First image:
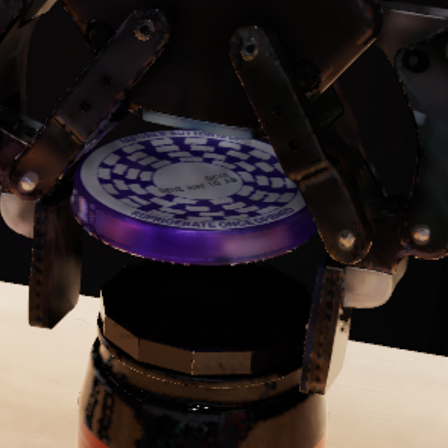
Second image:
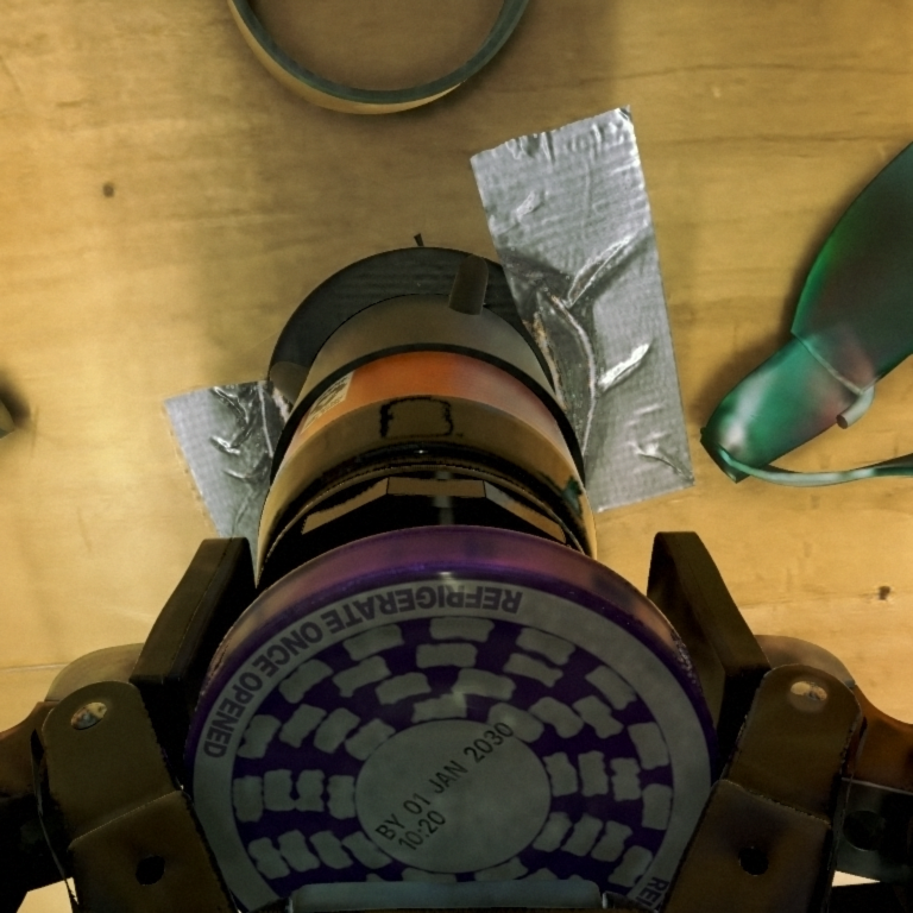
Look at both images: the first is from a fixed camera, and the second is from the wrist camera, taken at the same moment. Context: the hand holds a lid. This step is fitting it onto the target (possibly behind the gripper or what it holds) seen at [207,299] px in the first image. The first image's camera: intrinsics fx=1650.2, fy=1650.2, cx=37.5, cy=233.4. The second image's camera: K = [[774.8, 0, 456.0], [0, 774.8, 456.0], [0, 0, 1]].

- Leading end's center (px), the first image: (195, 207)
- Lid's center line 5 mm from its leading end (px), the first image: (196, 190)
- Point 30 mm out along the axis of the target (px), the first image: (213, 200)
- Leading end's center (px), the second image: (452, 753)
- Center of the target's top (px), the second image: (429, 652)
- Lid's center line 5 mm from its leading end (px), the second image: (452, 781)
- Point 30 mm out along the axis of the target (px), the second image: (428, 786)
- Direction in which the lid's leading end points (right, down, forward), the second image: [-0.01, -0.34, 0.94]
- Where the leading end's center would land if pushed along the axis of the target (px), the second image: (448, 627)
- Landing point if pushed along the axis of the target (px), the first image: (190, 304)

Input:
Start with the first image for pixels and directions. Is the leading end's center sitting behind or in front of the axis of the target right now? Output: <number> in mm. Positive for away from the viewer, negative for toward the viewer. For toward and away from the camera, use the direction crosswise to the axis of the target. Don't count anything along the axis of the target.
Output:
-3.7

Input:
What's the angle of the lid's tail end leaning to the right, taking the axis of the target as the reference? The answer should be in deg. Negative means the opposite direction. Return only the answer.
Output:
0

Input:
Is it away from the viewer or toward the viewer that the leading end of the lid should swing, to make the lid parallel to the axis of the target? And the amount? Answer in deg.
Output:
1 deg toward

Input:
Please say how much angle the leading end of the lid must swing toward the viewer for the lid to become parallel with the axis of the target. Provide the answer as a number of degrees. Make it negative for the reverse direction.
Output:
1

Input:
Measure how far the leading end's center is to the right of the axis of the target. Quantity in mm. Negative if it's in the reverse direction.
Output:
-4.6

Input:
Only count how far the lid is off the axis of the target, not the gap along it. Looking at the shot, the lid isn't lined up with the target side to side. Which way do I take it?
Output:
Right

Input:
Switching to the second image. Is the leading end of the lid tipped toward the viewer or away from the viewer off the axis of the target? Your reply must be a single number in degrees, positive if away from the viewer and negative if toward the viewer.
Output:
1

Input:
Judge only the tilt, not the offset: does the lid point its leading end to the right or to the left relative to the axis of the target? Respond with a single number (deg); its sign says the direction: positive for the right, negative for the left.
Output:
1
